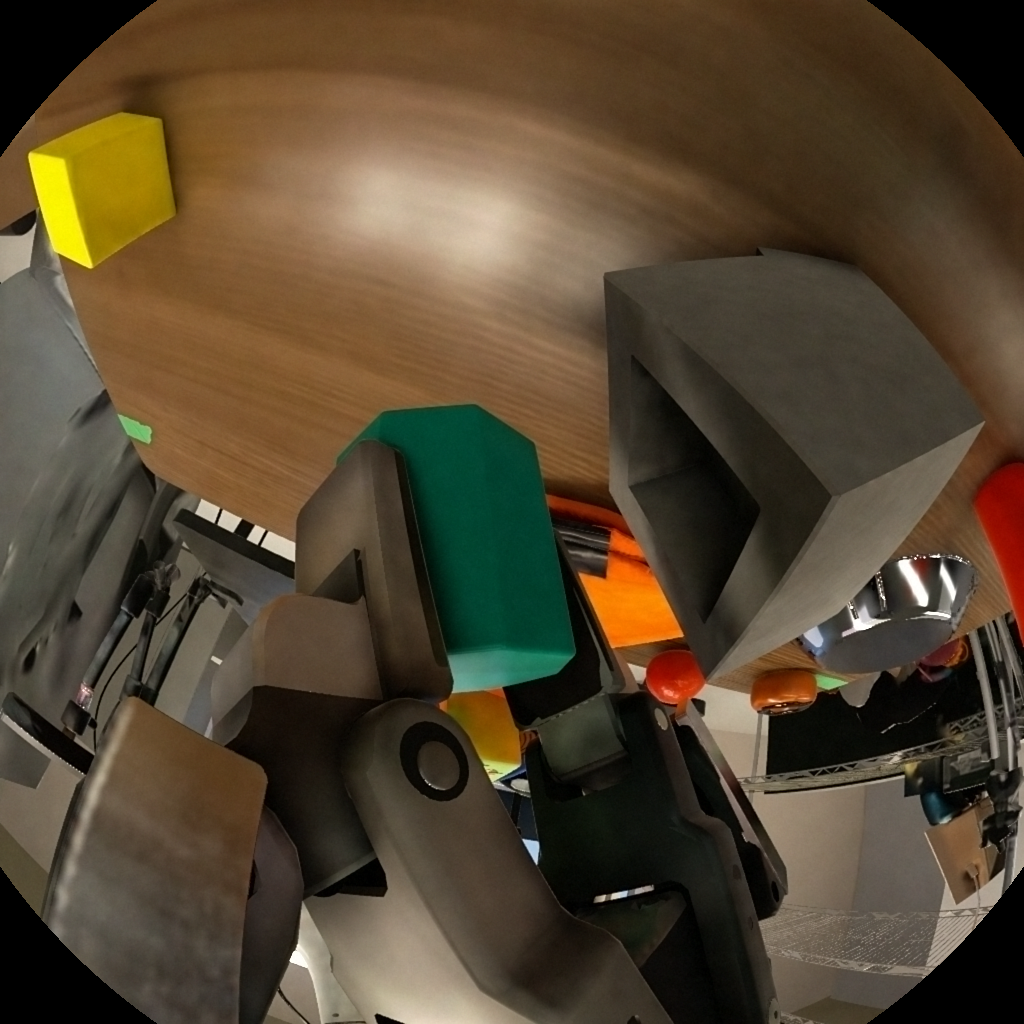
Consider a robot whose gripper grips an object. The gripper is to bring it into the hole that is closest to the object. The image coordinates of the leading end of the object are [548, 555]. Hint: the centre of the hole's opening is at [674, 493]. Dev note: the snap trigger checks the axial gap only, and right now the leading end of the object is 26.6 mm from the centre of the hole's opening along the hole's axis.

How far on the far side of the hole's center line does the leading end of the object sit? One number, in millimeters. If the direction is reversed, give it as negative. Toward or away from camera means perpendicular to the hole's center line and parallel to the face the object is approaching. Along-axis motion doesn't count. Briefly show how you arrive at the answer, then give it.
Leading end at [548, 555], hole at [674, 493]
Gap along the axis ≈ 26.6 mm
Pushed straight in, it lands at [680, 510]
Its miss has a component of 0.3 px toward the camera
Scale that way ≈ 2.04 px/mm
Offset = 0.3 / 2.04 = 0.1 mm
So: -0.1
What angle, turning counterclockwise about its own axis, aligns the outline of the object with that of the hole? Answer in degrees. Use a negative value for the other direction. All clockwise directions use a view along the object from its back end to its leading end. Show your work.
Across its leading end, its midline runs from [531, 465] to [567, 665]
Matched to the hole, that would run from [529, 476] to [571, 659]
So it's rolled about 10° clockwise
So: 10
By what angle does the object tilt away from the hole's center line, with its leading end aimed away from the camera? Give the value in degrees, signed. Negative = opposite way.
6
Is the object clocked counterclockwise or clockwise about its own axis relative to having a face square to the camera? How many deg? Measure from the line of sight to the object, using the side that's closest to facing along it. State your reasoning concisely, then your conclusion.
Across its leading end, its midline runs from [531, 465] to [567, 665]
Square to the camera, that would run from [536, 446] to [557, 664]
So it's rolled about 24° counterclockwise
So: 24° counterclockwise
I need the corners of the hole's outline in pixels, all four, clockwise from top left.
[631, 352], [761, 508], [704, 625], [627, 485]
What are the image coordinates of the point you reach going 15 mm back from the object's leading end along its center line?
[463, 563]
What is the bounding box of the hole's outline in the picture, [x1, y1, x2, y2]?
[627, 352, 761, 625]
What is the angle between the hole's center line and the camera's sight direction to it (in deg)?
67
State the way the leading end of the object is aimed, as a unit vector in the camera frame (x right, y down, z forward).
[0.99, -0.08, 0.12]
